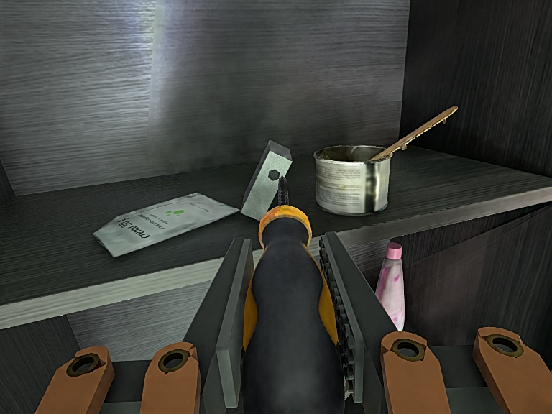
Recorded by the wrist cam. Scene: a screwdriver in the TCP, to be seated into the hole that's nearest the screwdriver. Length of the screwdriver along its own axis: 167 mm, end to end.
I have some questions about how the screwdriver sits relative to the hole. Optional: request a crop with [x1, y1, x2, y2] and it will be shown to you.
[210, 120, 310, 220]
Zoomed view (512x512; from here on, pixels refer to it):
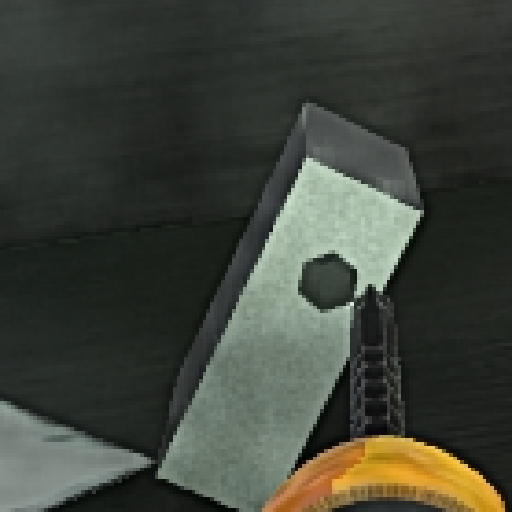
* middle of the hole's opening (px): (328, 282)
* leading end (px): (370, 290)
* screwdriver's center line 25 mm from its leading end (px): (374, 363)
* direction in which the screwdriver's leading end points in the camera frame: [0.00, -0.46, 0.89]
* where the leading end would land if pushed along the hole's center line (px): (364, 241)
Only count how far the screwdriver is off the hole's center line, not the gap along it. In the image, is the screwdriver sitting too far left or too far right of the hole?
Right
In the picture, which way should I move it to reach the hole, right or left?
left
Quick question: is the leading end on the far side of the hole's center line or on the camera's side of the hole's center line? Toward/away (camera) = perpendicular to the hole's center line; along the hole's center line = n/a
camera's side
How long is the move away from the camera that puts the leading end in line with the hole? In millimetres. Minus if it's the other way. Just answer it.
6
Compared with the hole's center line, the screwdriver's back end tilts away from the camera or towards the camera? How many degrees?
5° away
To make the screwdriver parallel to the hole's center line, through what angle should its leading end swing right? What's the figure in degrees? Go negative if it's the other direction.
-1
